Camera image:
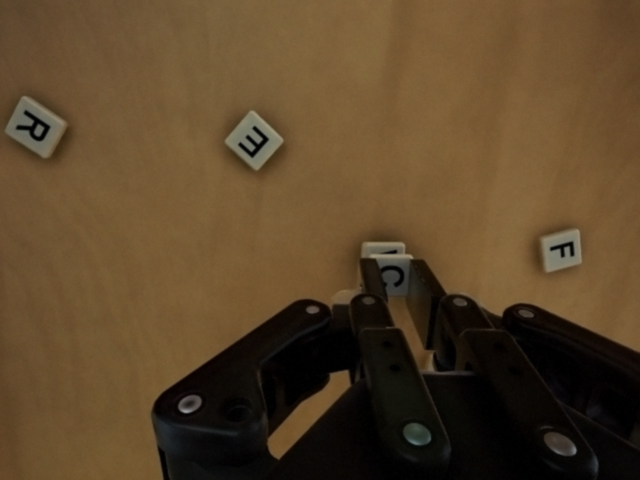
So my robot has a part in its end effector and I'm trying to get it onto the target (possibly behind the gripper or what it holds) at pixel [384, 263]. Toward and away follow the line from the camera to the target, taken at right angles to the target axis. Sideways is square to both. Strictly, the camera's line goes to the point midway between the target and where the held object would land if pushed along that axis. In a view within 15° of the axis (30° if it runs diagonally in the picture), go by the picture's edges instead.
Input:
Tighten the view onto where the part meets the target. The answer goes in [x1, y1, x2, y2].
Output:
[330, 220, 430, 320]
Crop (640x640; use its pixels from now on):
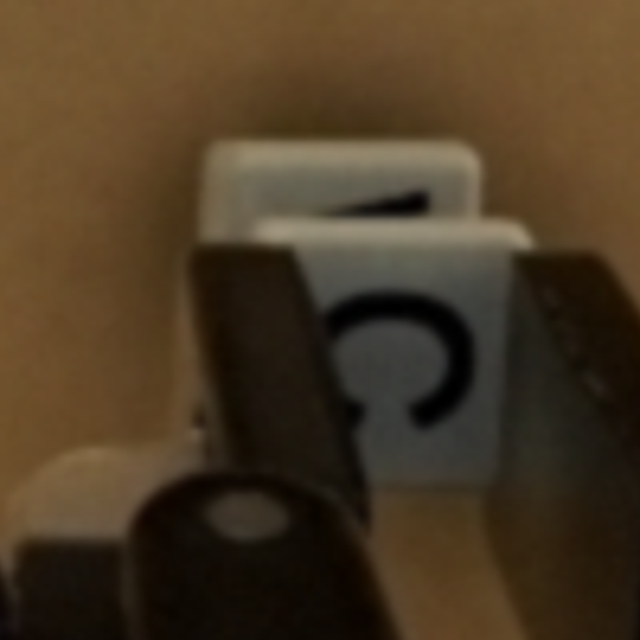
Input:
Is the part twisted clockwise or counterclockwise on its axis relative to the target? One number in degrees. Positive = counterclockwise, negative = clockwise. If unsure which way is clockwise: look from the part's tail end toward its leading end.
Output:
0
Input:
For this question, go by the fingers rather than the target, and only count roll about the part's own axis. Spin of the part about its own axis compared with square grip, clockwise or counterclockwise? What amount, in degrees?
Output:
0°
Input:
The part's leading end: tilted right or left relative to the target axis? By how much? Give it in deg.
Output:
1° right
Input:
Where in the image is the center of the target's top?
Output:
(349,276)
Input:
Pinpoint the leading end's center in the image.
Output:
(378,345)
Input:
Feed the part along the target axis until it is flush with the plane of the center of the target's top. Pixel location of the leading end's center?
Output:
(344,277)
